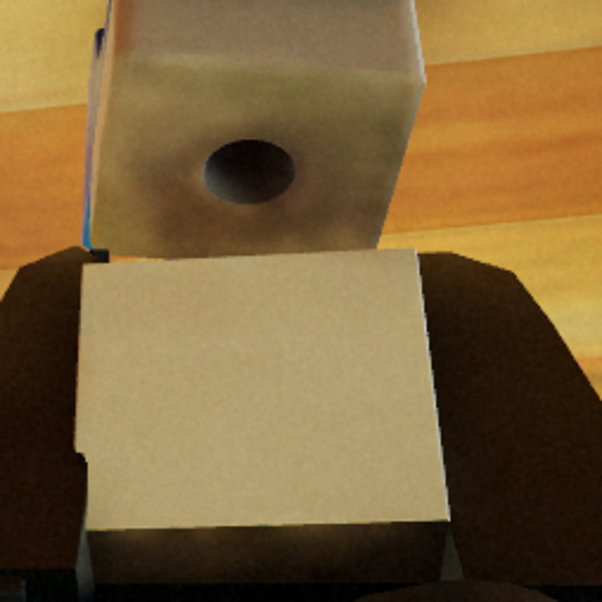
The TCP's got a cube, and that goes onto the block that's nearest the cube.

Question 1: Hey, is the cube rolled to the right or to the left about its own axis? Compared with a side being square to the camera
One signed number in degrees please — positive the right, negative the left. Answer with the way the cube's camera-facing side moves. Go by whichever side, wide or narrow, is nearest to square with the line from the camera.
-1
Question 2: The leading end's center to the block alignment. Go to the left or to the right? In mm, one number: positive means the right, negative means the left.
0
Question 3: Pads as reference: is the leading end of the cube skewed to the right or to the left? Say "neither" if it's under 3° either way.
neither
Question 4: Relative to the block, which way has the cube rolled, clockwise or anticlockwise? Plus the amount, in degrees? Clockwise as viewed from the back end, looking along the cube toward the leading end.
11° anticlockwise
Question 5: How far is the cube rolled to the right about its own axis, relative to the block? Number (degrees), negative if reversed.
-11
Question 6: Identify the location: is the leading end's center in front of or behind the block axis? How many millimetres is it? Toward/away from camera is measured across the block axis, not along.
4 mm behind
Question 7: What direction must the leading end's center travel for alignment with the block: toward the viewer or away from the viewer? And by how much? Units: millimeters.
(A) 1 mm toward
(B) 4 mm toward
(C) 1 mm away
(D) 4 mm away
B
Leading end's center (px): (254, 356)
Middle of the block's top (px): (249, 173)
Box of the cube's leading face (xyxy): [81, 246, 416, 452]
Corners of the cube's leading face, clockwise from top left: (81, 263), (416, 246), (413, 442), (114, 452)
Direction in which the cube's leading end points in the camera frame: [0.07, -0.72, 0.69]
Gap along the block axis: 20 mm
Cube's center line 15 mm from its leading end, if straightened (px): (260, 487)
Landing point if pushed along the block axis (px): (248, 202)
